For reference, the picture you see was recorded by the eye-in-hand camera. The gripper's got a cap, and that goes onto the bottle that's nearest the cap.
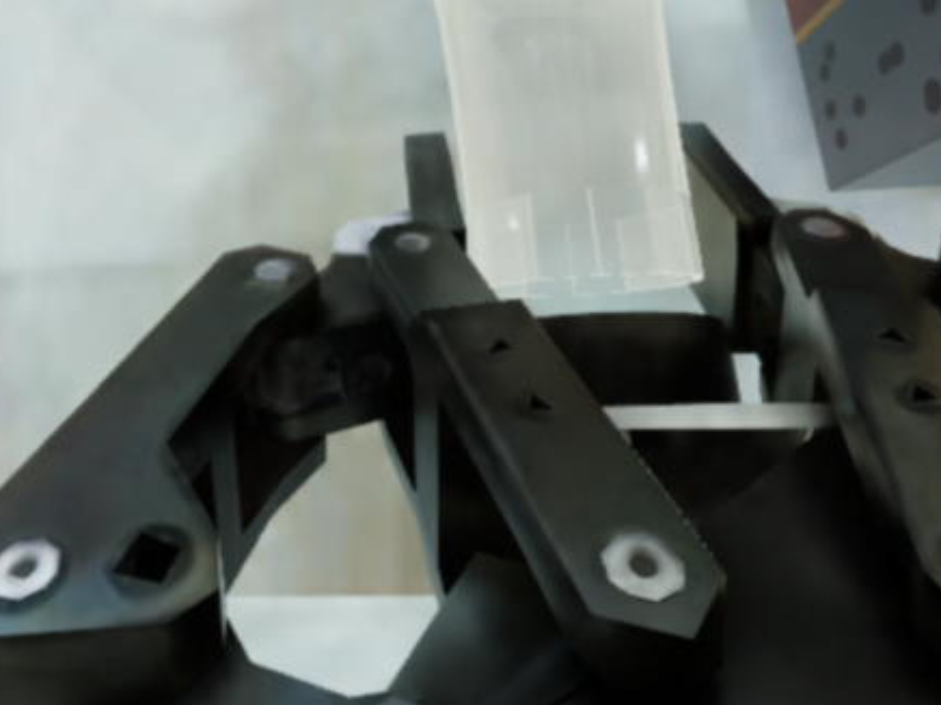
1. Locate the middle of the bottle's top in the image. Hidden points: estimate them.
(586, 286)
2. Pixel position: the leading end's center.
(584, 330)
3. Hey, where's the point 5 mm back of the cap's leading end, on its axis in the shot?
(589, 365)
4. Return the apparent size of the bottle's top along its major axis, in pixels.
233 px
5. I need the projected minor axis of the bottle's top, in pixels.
18 px
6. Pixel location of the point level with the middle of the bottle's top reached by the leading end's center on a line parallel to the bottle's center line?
(579, 287)
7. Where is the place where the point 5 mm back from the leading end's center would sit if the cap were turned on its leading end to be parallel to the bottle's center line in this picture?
(589, 365)
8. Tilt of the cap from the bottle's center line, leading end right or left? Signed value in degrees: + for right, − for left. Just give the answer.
0
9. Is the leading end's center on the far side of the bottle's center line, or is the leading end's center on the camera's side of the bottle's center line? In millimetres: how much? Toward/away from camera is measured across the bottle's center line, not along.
Can't tell exactly from this view: somewhere between 14.0 mm to the camera's side and 4.0 mm to the far side. A closer look or another angle would help.
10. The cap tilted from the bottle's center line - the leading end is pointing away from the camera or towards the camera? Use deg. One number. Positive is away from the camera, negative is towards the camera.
4
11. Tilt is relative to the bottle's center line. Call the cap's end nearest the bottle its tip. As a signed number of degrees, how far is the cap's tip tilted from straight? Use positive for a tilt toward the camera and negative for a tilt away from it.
-4°
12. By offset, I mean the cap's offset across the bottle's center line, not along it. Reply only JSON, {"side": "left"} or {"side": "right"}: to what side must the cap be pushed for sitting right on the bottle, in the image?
{"side": "right"}
